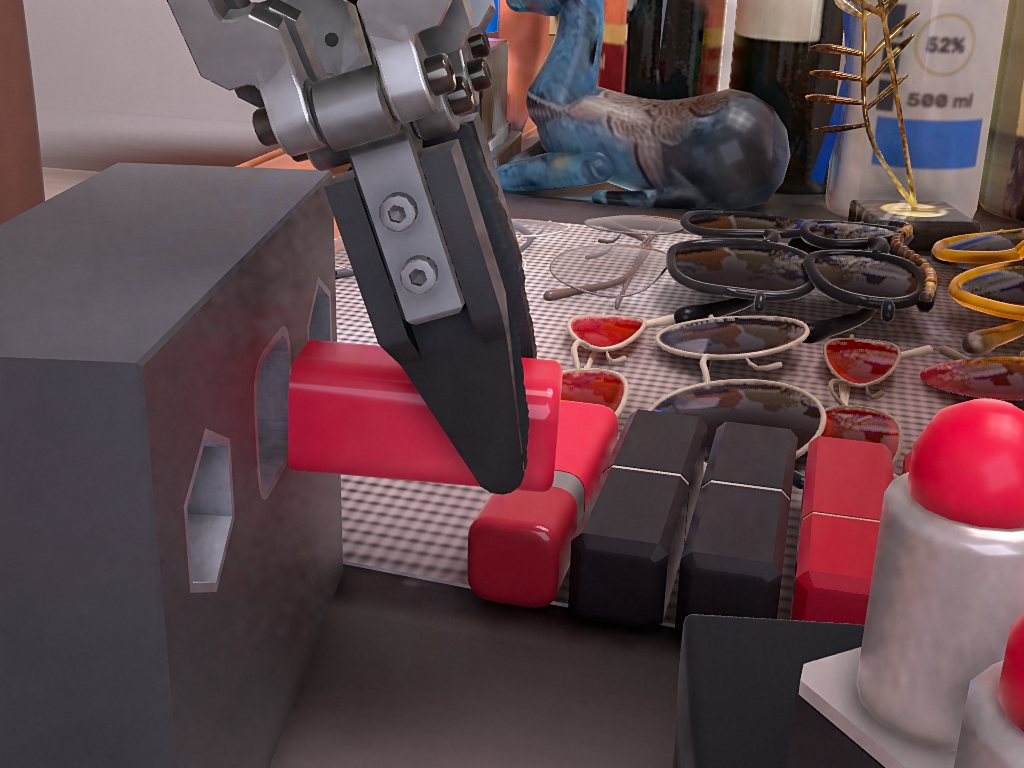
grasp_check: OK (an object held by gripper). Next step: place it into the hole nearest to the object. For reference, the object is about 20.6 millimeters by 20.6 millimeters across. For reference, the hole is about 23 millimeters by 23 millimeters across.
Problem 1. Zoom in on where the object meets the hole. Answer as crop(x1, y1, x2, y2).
crop(200, 130, 720, 650)
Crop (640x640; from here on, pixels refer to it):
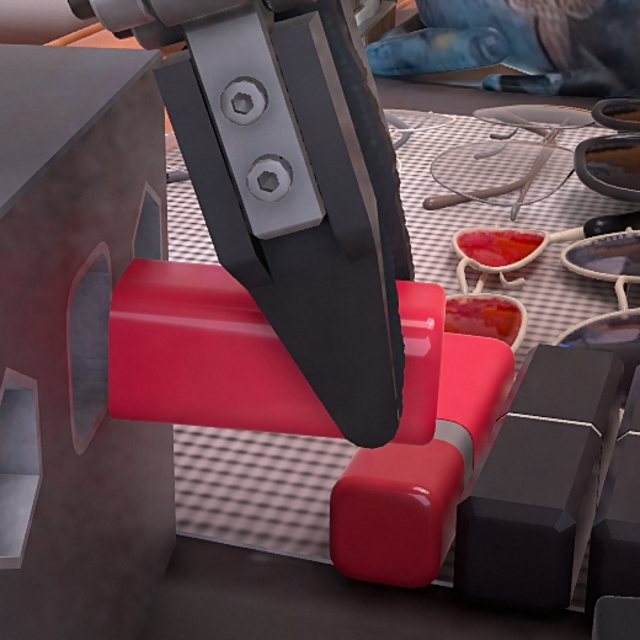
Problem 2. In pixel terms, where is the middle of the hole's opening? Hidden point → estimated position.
(92, 345)
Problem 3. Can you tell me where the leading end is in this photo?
(125, 336)
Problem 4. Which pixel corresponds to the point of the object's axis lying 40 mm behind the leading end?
(399, 360)
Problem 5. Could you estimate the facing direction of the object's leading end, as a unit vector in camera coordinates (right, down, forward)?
[-1.00, -0.09, 0.04]
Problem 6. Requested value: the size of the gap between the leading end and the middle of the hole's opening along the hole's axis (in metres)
0.0027 m
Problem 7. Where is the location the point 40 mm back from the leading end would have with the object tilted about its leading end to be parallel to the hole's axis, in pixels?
(400, 349)
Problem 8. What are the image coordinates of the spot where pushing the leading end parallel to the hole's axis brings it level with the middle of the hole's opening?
(106, 336)
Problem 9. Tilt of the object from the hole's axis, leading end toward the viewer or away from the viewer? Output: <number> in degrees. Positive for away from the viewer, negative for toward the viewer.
-1
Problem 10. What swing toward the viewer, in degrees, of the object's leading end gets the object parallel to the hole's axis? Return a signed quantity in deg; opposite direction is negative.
-1
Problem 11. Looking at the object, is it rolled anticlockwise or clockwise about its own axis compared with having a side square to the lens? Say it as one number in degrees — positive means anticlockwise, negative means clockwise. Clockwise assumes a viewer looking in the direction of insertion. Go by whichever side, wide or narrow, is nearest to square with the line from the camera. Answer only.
21
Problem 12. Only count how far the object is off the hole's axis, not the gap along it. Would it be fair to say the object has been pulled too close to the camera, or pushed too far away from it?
pushed
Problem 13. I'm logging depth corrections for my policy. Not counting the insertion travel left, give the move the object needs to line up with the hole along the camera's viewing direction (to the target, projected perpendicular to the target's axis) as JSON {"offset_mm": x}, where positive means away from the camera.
{"offset_mm": -8.6}
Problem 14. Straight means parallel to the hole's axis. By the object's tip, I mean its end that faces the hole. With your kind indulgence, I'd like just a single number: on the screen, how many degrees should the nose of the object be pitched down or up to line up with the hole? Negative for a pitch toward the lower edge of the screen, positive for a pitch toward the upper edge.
-2°
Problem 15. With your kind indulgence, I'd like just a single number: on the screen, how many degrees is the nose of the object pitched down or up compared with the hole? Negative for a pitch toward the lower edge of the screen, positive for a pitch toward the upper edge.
+2°
